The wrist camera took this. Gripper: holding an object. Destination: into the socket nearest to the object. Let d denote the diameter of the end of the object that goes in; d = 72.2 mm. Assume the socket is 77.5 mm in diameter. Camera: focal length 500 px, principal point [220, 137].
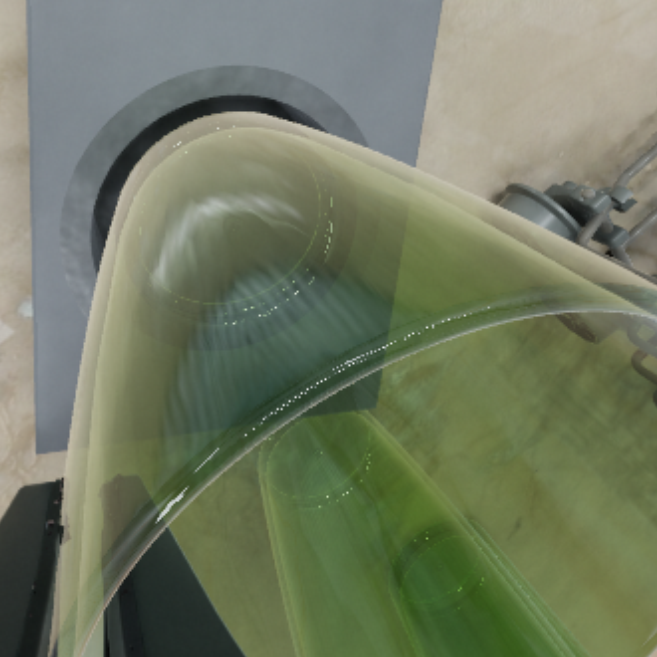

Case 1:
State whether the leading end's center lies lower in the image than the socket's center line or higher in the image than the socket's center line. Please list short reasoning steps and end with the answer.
Leading end at [229, 219], socket at [232, 230]
Gap along the axis ≈ 3.5 mm
Pushed straight in, it lands at [226, 214]
Its miss has a component of 17.0 px up in the image
Scale that way ≈ 3.3 px/mm
Offset = 17.0 / 3.3 = 5.2 mm
Final answer: higher
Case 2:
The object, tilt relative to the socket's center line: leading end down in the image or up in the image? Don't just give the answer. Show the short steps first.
Leading end at [229, 219]
50 mm back along its center line: [301, 347]
If it were straight, that would be at [299, 329]
The difference has a component of 19.6 px down in the image
At about 4.85 px/mm, that's 19.6 / 4.85 = 4.0 mm
Its rear end leans asin(4.0 / 50) = 5° that way, so its leading end points up in the image
Final answer: up
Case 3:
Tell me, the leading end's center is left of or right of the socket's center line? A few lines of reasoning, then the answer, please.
Leading end at [229, 219], socket at [232, 230]
Gap along the axis ≈ 3.5 mm
Pushed straight in, it lands at [226, 214]
Its miss has a component of 6.0 px left
Scale that way ≈ 3.46 px/mm
Offset = 6.0 / 3.46 = 1.7 mm
Final answer: left
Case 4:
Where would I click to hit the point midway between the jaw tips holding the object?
[85, 508]
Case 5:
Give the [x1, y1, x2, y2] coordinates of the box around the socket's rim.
[90, 94, 356, 350]
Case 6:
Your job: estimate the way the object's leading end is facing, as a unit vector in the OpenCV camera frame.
[-0.25, -0.31, 0.92]
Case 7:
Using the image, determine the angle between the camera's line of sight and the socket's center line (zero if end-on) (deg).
29°
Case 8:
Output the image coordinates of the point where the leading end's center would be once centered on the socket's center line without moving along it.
[235, 235]
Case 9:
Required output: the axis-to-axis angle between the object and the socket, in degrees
5°
